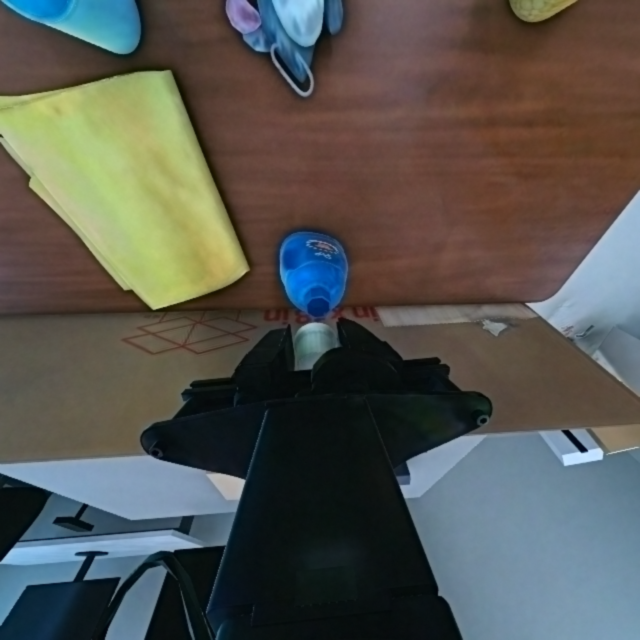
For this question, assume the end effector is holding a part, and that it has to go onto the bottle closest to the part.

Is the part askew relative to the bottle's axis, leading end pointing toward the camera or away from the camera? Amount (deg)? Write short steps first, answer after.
Leading end at (315, 339)
10 mm back along its center line: (316, 349)
If it were straight, that would be at (316, 351)
The difference has a component of 1.1 px toward the camera
At about 1.21 px/mm, that's 1.1 / 1.21 = 0.9 mm
Its rear end leans asin(0.9 / 10) = 5° that way, so its leading end points away from the camera
=> Away, 5 deg

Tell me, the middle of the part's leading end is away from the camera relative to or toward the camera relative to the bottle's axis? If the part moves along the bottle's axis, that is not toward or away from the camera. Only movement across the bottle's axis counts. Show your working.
Leading end at (315, 339), bottle at (318, 307)
Gap along the axis ≈ 31.7 mm
Pushed straight on, it lands at (313, 310)
Its miss has a component of 2.0 px away from the camera
Scale that way ≈ 1.12 px/mm
Offset = 2.0 / 1.12 = 1.8 mm
=> Away
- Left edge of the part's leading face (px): (294, 341)
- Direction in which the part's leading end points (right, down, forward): [-0.06, -0.53, 0.84]
